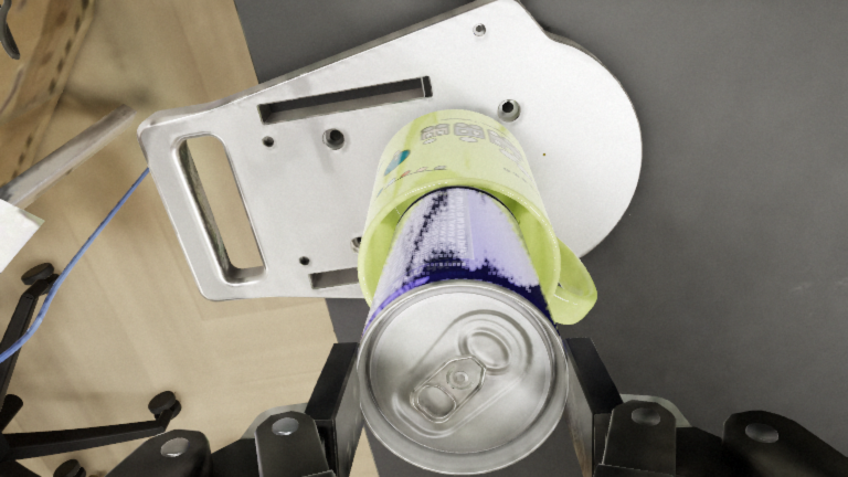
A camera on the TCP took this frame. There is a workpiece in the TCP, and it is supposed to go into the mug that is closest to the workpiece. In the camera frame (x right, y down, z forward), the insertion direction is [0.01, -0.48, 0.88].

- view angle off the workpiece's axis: 18 deg
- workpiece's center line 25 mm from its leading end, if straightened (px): (459, 282)
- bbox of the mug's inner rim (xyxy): [363, 186, 554, 347]
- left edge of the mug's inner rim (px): (364, 279)
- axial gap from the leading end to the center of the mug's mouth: 10 mm
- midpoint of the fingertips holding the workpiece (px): (460, 367)
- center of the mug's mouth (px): (458, 272)
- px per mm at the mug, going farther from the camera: 2.0
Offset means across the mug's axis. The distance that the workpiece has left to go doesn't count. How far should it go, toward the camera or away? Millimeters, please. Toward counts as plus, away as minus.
-17 mm
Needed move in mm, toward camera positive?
-17 mm
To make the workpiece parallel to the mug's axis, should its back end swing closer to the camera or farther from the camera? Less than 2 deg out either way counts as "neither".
farther
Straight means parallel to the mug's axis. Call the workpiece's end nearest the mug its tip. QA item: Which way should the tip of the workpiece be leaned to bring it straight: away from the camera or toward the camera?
The tip should be leaned 12° toward the camera.
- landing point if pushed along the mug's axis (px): (456, 237)
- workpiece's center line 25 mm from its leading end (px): (457, 270)
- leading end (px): (457, 249)
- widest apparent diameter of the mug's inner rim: 190 px
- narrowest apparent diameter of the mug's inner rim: 161 px
